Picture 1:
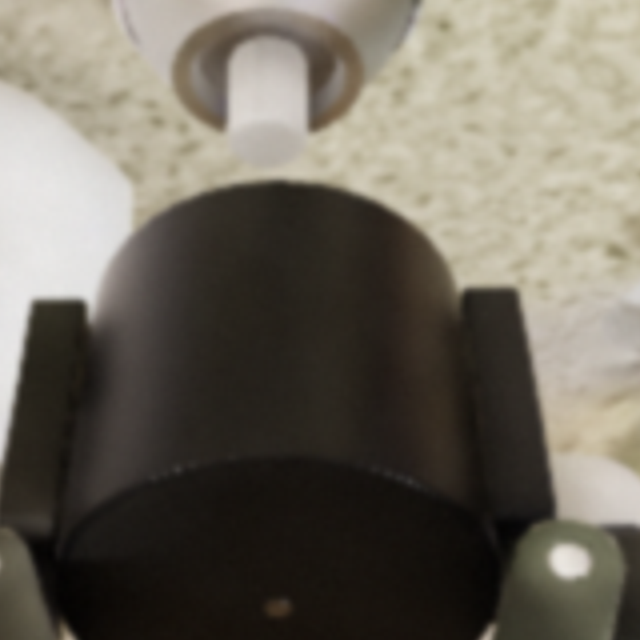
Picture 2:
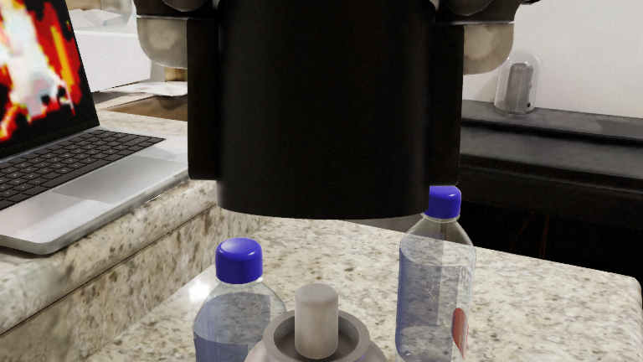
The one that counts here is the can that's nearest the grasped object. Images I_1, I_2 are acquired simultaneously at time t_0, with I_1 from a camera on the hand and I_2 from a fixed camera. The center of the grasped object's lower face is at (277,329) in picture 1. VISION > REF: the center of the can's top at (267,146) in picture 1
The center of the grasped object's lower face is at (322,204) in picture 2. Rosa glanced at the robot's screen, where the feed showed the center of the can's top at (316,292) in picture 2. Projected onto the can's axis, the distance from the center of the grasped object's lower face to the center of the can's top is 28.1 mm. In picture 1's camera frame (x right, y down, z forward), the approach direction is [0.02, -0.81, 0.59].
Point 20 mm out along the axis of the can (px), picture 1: (266,256)
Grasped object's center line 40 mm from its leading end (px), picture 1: (277,557)
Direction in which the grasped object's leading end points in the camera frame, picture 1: [0.02, -0.62, 0.79]
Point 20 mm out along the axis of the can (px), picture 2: (316,224)
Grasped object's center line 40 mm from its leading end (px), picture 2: (325,39)
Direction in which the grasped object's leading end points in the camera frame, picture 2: [-0.02, 1.00, 0.09]
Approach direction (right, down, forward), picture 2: [-0.01, 0.94, 0.35]
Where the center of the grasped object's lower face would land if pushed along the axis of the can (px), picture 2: (321,304)
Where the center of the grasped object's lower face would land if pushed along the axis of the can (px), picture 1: (278,172)

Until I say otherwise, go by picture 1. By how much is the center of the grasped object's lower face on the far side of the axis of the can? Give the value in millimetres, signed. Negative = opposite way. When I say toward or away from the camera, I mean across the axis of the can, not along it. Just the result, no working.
6.1

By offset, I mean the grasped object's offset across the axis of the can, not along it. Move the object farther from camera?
No

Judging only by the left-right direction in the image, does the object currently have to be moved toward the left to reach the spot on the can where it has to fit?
Yes

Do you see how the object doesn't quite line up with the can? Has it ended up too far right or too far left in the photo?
It's ended up too far right.

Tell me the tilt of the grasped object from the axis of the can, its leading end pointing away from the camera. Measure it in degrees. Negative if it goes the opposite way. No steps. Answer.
15

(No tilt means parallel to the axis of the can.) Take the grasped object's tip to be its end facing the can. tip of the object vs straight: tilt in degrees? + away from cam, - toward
+15°

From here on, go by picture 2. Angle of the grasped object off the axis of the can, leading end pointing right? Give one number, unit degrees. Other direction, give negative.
-1
